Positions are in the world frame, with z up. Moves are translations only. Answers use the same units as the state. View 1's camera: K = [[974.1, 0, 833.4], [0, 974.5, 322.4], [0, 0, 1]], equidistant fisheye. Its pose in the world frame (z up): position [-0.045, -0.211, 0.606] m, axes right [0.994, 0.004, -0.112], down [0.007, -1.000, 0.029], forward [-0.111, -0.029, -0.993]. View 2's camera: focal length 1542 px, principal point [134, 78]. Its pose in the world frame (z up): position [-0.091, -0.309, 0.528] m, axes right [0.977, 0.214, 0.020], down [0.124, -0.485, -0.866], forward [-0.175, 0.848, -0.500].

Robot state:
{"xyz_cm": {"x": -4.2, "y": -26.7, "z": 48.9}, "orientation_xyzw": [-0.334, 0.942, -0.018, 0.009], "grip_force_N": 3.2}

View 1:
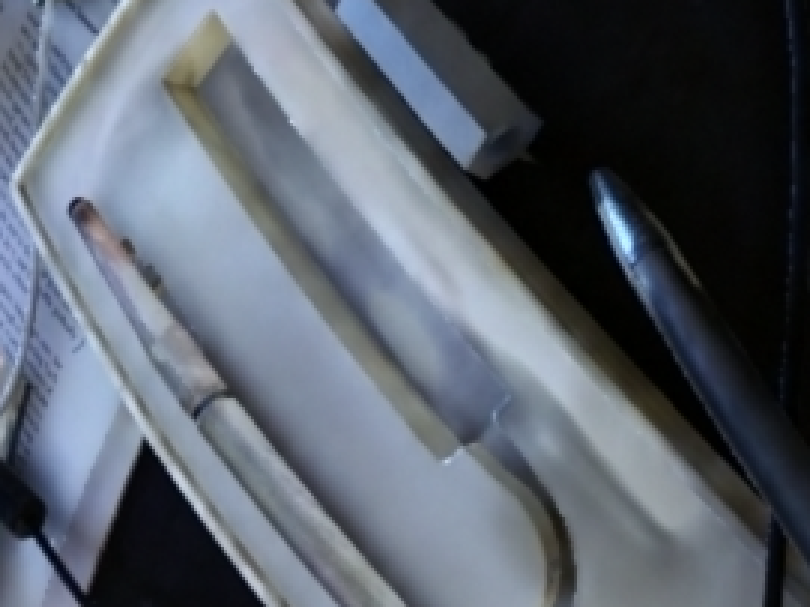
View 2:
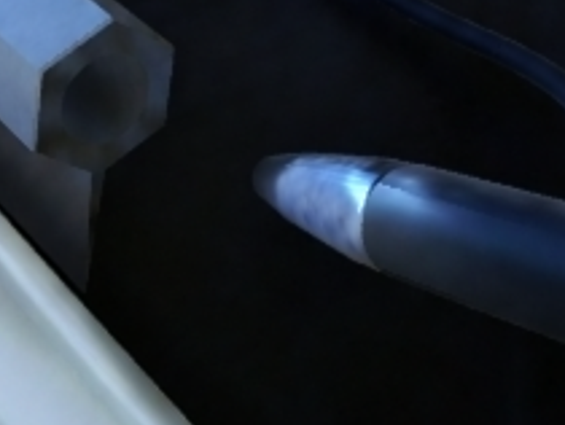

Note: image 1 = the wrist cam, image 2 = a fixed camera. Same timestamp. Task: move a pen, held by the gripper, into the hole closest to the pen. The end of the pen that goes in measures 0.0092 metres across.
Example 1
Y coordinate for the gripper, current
-26.7
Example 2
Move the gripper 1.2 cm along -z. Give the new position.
{"x": -4.2, "y": -26.7, "z": 47.7}
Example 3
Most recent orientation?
[-0.334, 0.942, -0.018, 0.009]
